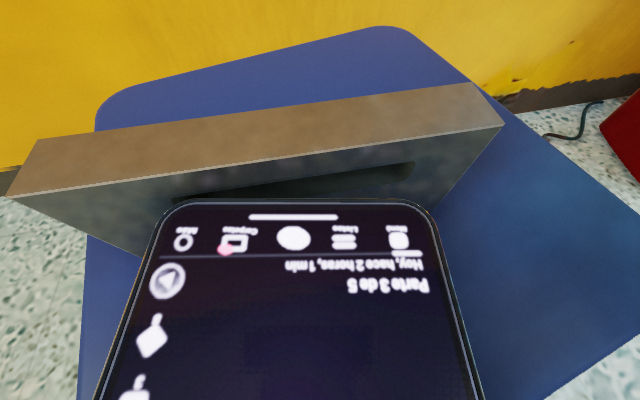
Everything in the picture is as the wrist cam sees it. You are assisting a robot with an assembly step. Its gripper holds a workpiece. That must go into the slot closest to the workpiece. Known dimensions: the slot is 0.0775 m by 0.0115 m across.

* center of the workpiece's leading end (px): (300, 204)
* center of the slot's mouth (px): (298, 189)
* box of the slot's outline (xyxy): [167, 160, 418, 216]
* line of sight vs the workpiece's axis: 61°
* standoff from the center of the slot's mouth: 0.7 cm
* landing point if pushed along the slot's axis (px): (297, 185)
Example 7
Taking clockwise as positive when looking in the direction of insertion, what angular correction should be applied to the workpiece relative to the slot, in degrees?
-3°
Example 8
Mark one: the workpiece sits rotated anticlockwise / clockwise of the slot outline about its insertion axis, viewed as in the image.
clockwise
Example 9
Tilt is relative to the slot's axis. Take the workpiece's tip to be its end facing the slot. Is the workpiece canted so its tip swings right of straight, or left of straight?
Right
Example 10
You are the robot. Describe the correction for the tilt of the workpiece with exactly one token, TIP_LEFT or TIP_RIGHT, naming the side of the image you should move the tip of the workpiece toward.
TIP_LEFT
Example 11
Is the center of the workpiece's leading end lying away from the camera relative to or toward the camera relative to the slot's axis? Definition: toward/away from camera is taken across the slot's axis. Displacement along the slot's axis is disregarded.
toward
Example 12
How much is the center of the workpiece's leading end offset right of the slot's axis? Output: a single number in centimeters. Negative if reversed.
0.0
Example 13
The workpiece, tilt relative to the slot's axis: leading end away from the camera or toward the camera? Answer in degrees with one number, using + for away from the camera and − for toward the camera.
-1
